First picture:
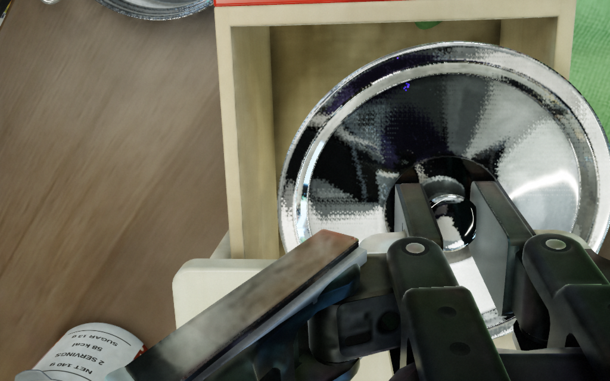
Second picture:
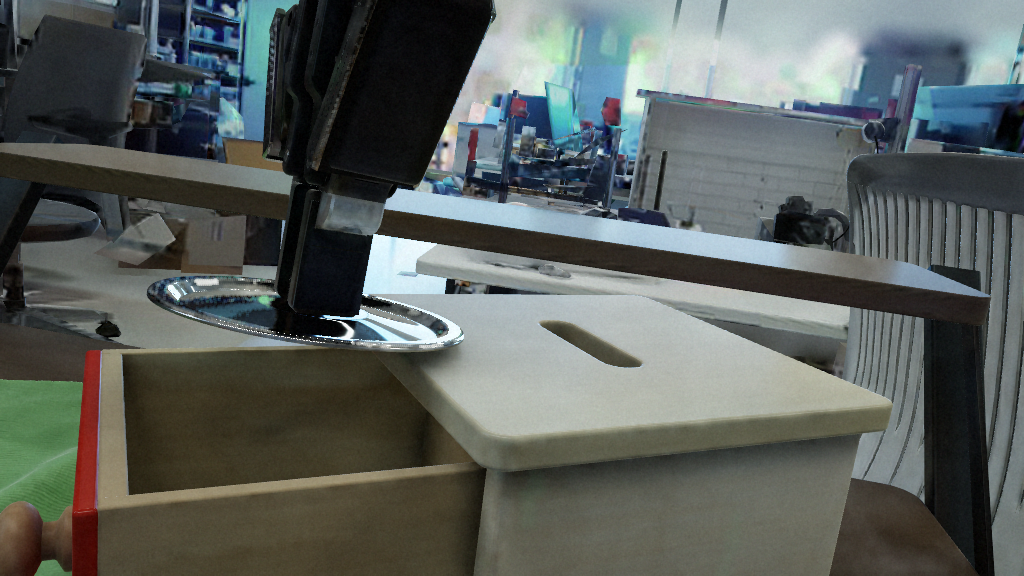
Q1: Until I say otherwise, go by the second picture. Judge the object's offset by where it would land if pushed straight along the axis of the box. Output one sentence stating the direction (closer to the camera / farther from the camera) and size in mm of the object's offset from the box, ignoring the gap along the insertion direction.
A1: The object is 14.3 mm farther from the camera.
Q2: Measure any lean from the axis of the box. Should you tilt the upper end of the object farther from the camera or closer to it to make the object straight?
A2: closer
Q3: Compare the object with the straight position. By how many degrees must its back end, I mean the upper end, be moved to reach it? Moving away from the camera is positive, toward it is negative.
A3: -5°
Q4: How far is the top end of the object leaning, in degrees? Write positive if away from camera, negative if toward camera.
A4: +5°
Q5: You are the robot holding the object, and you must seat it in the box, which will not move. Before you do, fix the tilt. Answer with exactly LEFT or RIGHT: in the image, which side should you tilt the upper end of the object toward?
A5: LEFT
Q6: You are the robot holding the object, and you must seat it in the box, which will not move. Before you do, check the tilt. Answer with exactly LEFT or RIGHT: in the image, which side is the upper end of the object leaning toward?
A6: RIGHT
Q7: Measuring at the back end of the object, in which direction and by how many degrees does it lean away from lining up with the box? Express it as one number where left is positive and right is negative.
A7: -4°
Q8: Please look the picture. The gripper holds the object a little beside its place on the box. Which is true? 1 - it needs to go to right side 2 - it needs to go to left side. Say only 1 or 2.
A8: 1
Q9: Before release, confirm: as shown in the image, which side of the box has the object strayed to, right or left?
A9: Left
